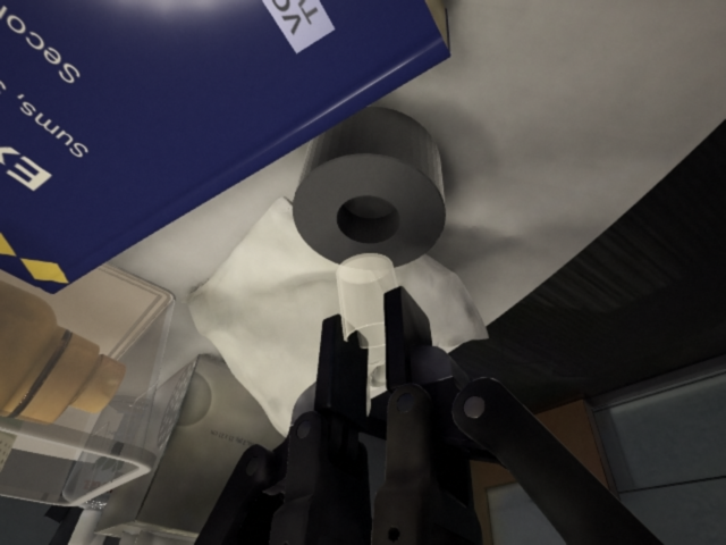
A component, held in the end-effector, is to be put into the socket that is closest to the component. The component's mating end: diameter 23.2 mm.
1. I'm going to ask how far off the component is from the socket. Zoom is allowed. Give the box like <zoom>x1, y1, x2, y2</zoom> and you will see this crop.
<zoom>320, 150, 530, 360</zoom>
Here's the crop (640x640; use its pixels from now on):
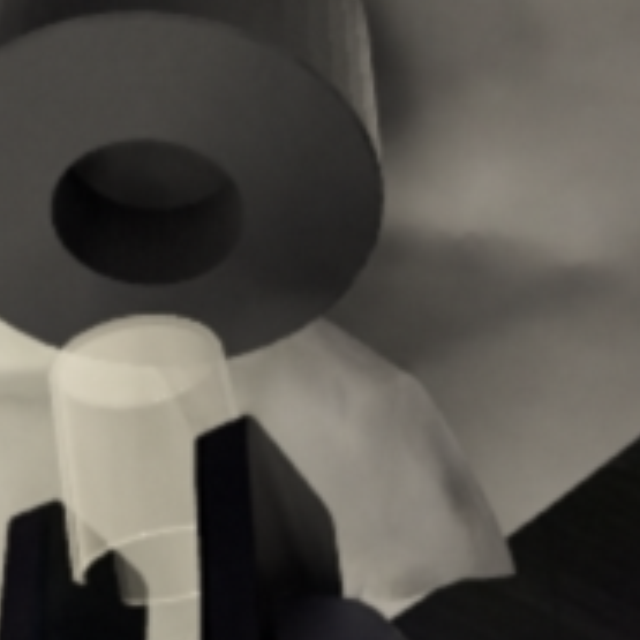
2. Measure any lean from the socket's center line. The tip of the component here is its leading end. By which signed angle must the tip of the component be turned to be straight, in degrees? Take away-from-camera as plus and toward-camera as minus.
+9.7°
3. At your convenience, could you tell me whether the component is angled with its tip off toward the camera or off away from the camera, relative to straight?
Toward
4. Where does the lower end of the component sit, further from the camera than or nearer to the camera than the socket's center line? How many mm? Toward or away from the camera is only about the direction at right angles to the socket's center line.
0.3 mm further
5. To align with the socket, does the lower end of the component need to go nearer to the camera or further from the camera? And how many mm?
0.3 mm nearer
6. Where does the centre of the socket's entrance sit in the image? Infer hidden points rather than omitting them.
(147, 216)
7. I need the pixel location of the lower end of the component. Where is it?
(135, 359)
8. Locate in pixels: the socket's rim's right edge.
(244, 224)
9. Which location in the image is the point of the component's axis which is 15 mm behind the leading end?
(153, 462)
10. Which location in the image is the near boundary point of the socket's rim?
(153, 139)
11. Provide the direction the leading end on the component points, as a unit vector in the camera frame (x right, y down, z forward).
[-0.15, -0.85, 0.50]
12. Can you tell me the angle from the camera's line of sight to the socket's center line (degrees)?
42.2
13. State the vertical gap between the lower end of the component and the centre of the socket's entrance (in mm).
27.2
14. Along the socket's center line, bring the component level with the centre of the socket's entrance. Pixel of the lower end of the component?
(147, 218)
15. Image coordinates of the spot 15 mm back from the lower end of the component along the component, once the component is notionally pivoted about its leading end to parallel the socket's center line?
(127, 452)
